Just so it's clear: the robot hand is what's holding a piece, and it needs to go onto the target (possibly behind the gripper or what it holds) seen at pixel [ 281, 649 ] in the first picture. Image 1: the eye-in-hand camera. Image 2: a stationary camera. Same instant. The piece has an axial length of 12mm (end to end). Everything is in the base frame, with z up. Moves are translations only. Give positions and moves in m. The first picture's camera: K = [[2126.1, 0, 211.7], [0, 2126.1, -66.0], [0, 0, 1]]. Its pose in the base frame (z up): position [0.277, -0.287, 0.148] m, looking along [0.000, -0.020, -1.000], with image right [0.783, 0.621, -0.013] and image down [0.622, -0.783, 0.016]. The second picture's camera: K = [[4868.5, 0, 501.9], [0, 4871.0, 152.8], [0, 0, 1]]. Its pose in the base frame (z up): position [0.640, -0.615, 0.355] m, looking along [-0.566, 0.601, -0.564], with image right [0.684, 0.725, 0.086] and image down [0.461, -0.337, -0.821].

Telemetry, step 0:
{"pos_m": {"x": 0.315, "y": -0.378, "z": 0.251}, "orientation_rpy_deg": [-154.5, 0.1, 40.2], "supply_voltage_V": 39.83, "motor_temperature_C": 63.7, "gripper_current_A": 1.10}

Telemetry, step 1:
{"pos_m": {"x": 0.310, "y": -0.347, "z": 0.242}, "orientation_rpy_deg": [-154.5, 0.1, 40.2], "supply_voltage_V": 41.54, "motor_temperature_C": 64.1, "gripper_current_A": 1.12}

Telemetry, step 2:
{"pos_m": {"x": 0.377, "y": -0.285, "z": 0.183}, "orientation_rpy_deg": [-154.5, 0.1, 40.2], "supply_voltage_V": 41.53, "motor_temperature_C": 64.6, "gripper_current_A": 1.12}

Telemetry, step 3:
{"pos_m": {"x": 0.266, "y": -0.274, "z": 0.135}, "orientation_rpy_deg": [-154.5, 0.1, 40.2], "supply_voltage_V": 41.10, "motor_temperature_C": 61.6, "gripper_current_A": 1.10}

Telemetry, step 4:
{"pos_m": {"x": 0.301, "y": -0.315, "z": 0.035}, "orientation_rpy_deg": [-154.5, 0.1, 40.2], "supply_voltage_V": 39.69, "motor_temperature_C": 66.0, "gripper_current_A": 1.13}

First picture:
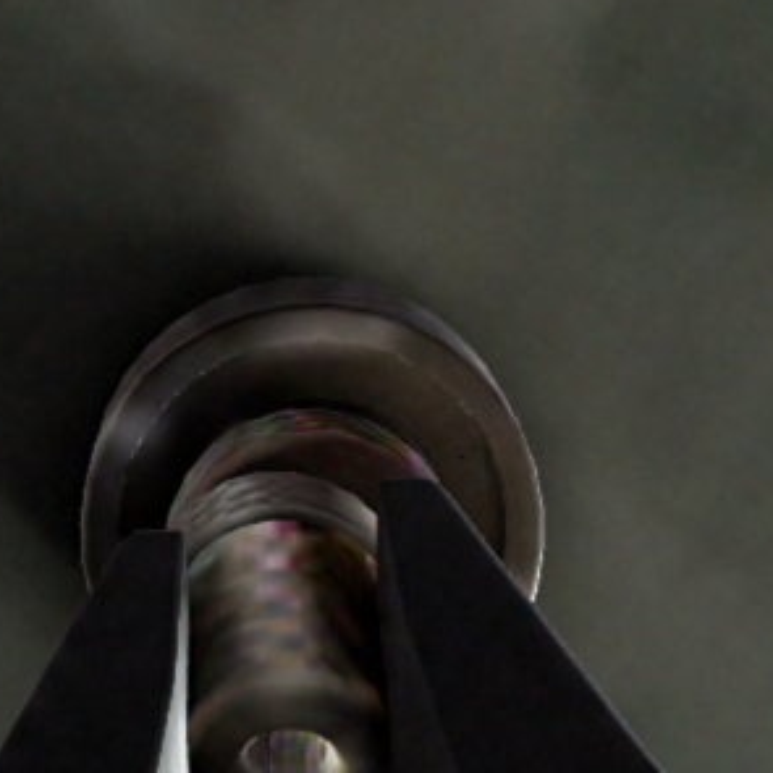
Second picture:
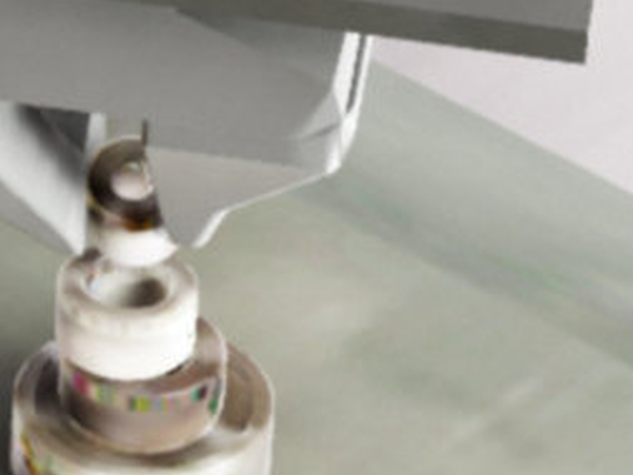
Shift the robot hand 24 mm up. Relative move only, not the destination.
{"x": 0.000, "y": 0.000, "z": 0.024}
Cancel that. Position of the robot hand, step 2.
{"x": 0.377, "y": -0.285, "z": 0.183}
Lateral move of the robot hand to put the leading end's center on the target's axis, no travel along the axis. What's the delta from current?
{"x": 0.003, "y": -0.004, "z": 0.000}
